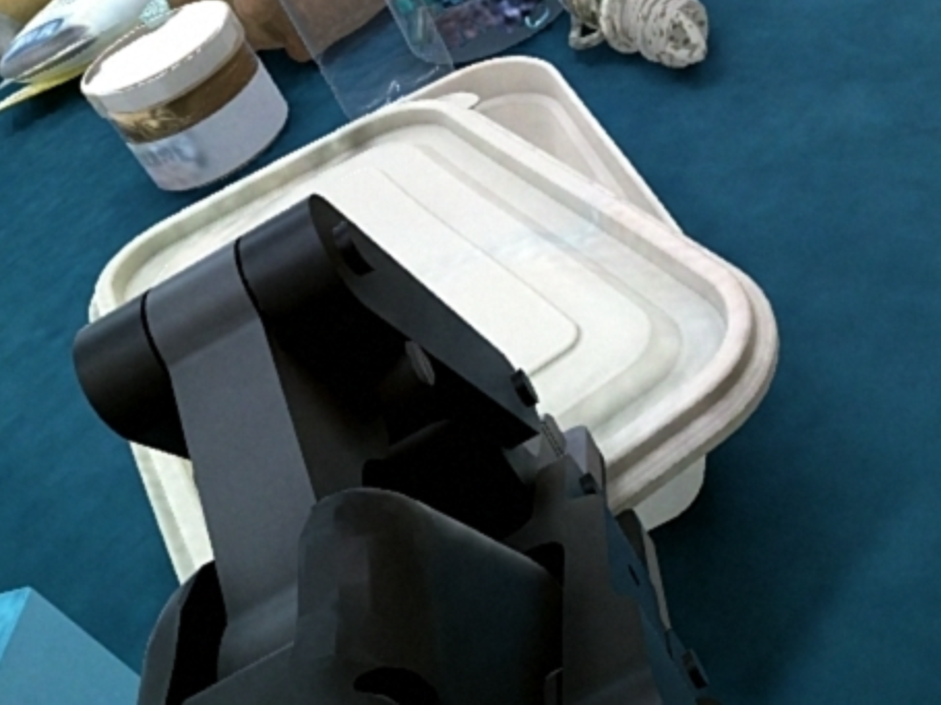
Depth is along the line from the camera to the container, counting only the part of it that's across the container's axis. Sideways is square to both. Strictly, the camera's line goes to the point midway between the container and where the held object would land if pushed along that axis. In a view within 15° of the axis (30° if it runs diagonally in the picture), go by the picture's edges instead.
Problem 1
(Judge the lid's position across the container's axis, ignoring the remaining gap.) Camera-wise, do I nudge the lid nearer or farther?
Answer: farther

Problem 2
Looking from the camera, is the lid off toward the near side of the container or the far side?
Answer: Near side

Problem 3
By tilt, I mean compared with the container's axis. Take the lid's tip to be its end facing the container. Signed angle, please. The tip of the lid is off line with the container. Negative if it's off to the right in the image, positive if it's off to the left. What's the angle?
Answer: 6°

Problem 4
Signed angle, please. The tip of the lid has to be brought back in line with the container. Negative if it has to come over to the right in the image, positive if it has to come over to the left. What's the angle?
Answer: -6°

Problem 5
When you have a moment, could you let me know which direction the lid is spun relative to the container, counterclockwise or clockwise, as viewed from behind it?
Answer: Counterclockwise

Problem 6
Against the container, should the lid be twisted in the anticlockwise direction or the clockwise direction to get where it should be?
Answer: clockwise

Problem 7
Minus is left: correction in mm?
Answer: 12.3 mm

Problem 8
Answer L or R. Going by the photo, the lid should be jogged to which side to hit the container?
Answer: R
